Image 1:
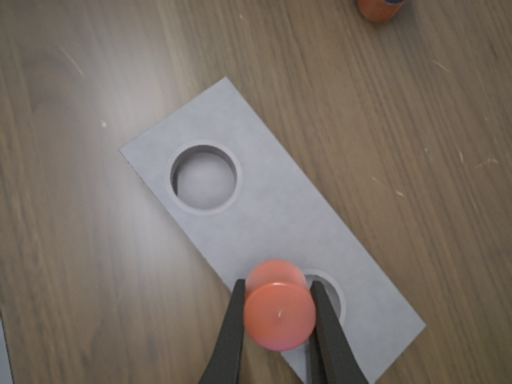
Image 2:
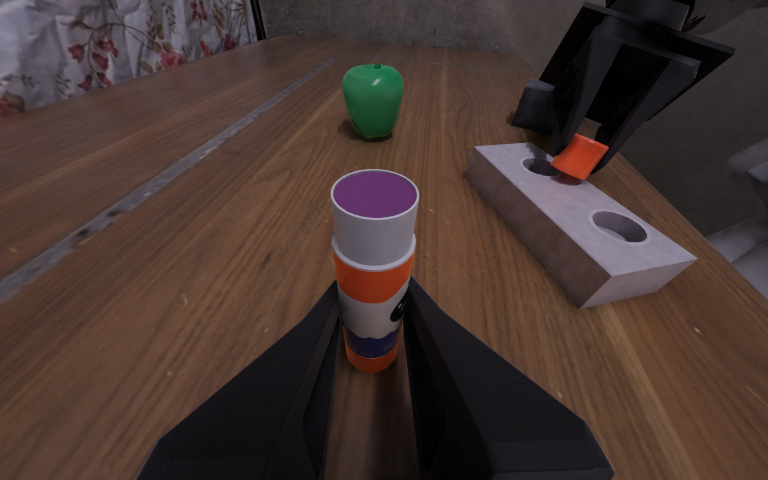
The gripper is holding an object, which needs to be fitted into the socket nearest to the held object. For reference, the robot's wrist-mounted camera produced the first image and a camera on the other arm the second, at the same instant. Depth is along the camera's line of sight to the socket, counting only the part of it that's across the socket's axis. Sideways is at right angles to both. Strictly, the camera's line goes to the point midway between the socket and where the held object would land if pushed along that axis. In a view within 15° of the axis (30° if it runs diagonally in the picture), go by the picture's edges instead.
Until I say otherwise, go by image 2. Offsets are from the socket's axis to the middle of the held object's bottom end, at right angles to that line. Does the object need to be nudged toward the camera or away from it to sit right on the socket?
Away from it

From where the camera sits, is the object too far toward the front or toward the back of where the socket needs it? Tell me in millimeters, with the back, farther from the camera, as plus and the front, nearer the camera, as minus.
-6.5 mm

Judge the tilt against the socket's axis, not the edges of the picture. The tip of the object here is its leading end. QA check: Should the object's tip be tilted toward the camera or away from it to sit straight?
The tip should be tilted 16° away from the camera.

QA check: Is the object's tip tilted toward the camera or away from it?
The tip is tilted 16° toward the camera.

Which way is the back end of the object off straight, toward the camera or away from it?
Away from the camera, by 16°.

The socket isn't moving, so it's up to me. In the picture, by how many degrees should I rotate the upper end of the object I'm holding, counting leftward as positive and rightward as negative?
8°

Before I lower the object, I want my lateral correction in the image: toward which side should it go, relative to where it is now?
The left.

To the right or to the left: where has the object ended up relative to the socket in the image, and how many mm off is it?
To the right, 18.5 mm
